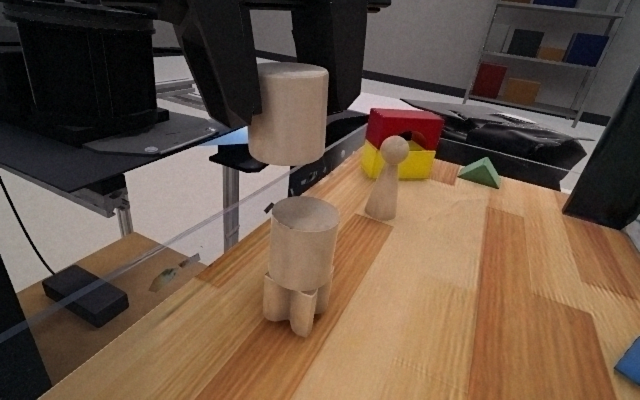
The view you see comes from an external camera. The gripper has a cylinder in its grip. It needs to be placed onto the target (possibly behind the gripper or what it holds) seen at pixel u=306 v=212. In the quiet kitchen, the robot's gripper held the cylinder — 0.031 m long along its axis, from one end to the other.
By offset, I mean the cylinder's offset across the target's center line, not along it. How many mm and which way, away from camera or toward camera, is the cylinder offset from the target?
2.3 mm away from the camera.

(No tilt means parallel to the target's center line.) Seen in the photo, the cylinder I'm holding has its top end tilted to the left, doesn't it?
Yes

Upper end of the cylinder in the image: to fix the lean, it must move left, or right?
right

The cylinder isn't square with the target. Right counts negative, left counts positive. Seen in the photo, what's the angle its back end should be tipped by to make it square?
-4°

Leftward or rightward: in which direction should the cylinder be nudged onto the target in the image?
Rightward

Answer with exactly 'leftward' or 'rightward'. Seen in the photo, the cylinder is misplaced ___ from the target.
leftward

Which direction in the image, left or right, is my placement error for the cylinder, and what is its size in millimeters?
Left, 10.0 mm
